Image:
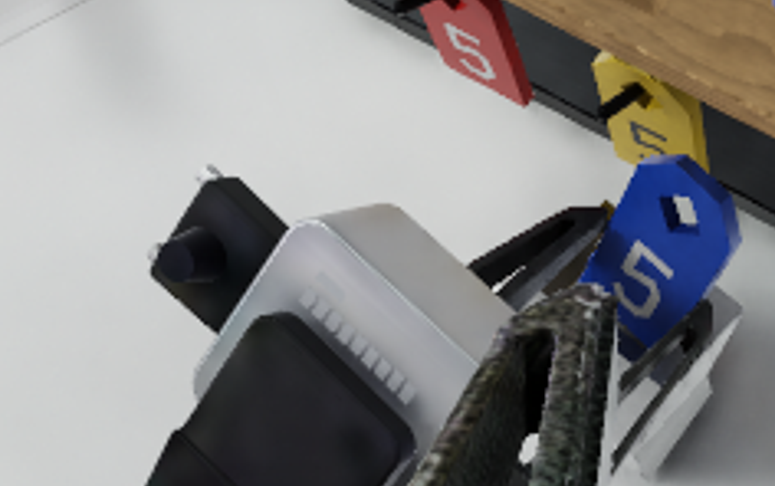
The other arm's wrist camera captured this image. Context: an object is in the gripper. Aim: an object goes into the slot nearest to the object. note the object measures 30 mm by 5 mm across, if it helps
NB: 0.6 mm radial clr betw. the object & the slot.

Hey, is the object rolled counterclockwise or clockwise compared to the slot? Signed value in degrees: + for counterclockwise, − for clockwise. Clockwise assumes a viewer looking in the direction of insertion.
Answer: -5
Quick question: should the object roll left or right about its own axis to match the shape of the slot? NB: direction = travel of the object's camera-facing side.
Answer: right
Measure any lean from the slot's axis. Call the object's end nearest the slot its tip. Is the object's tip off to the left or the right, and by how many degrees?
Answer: The left, 3°
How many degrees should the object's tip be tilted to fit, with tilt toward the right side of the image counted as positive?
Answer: 3°
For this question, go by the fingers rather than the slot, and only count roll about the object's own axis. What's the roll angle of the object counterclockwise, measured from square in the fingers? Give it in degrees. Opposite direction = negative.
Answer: -1
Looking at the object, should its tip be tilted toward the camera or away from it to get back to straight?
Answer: away
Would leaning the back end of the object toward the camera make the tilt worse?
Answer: No
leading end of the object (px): (625, 316)
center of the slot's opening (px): (622, 317)
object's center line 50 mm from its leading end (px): (691, 200)
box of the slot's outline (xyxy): [568, 274, 675, 362]
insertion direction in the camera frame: [-0.29, 0.47, 0.83]
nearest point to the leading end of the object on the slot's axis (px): (622, 316)
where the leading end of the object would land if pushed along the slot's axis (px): (624, 318)
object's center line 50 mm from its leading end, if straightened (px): (673, 207)
